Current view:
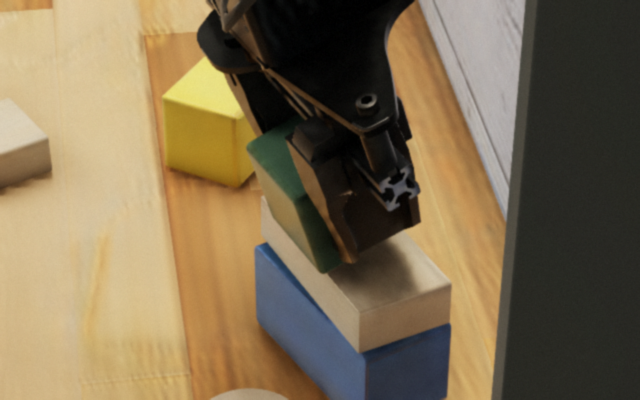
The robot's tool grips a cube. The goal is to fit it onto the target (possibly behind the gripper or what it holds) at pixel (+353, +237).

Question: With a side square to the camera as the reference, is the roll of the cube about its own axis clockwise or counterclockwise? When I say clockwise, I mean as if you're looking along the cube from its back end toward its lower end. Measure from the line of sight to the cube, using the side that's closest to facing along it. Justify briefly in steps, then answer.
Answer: Across its lower end, its midline runs from x=296, y=247 to x=385, y=194
Square to the camera, that would run from x=292, y=239 to x=390, y=203
So it's rolled about 15° counterclockwise
Final answer: counterclockwise
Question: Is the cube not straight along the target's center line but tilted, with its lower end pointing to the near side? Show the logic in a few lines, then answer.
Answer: Lower end at x=341, y=221
10 mm back along its center line: x=332, y=196
If it were straight, that would be at x=341, y=192
The difference has a component of 3.3 px to the near side
At about 2.13 px/mm, that's 3.3 / 2.13 = 1.5 mm
Its back end leans asin(1.5 / 10) = 9° that way, so its lower end points to the far side
Final answer: no
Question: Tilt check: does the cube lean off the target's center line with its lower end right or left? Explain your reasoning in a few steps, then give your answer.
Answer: Lower end at x=341, y=221
10 mm back along its center line: x=332, y=196
If it were straight, that would be at x=341, y=192
The difference has a component of 9.5 px left
At about 3.62 px/mm, that's 9.5 / 3.62 = 2.6 mm
Its back end leans asin(2.6 / 10) = 15° that way, so its lower end points right
Final answer: right
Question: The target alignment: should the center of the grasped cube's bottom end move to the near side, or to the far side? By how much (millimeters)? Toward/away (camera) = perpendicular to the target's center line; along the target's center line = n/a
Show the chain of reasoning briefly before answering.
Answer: Lower end at x=341, y=221, target at x=353, y=237
Gap along the axis ≈ 6.8 mm
Pushed straight on, it lands at x=341, y=240
Its miss has a component of 3.4 px to the near side
Scale that way ≈ 2.15 px/mm
Offset = 3.4 / 2.15 = 1.6 mm
Final answer: far side, 1.6 mm
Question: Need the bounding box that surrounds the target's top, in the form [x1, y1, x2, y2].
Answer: [259, 168, 453, 313]
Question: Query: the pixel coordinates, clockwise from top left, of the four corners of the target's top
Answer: x=259, y=195, x=347, y=168, x=453, y=282, x=359, y=313
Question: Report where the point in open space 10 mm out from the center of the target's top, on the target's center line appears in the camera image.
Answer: x=354, y=208
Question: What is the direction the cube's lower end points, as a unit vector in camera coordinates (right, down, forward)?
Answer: [0.26, 0.68, 0.68]
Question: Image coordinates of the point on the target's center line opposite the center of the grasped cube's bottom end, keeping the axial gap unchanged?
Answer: x=353, y=218
